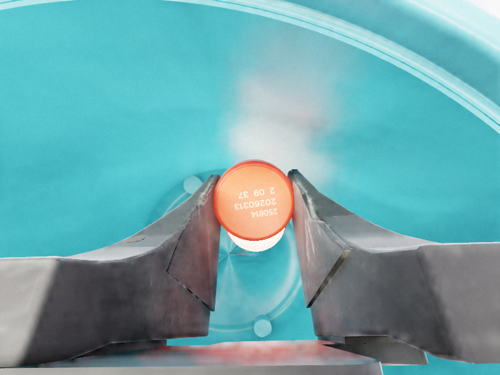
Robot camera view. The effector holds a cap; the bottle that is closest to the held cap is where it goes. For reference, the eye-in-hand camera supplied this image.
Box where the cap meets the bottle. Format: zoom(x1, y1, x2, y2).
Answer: zoom(140, 80, 360, 300)
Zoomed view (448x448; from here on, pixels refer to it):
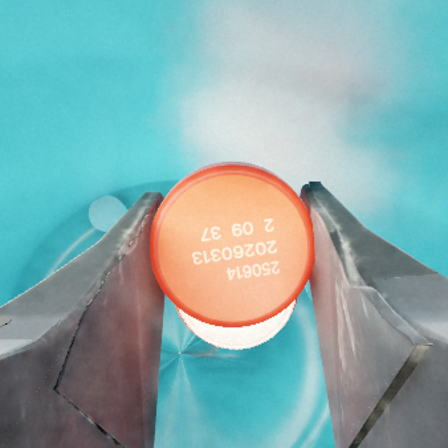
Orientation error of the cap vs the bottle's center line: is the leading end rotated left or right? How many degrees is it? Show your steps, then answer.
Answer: Leading end at x=232, y=239
10 mm back along its center line: x=232, y=248
If it were straight, that would be at x=232, y=241
The difference has a component of 0.1 px left
At about 4.24 px/mm, that's 0.1 / 4.24 = 0.0 mm
Its back end leans asin(0.0 / 10) = 0° that way
Answer: 0 deg
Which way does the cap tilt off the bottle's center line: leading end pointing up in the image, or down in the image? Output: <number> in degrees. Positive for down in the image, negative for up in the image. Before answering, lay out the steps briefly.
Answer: Leading end at x=232, y=239
10 mm back along its center line: x=232, y=248
If it were straight, that would be at x=232, y=241
The difference has a component of 6.5 px down in the image
At about 4.24 px/mm, that's 6.5 / 4.24 = 1.5 mm
Its back end leans asin(1.5 / 10) = 9° that way, so its leading end points up in the image
Answer: -9
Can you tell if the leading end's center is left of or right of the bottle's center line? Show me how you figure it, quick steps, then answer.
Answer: Leading end at x=232, y=239, bottle at x=235, y=290
Gap along the axis ≈ 23.7 mm
Pushed straight on, it lands at x=230, y=236
Its miss has a component of 5.2 px left
Scale that way ≈ 3.35 px/mm
Offset = 5.2 / 3.35 = 1.6 mm
Answer: Left
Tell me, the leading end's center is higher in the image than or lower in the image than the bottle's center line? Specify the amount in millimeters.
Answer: Higher, 16.3 mm
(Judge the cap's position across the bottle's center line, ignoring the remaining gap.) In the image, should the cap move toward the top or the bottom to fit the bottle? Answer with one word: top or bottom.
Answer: bottom
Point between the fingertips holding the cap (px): x=230, y=181
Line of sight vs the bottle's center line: 8 deg
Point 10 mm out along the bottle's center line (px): x=236, y=295
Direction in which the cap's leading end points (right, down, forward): [0.00, -0.16, 0.99]
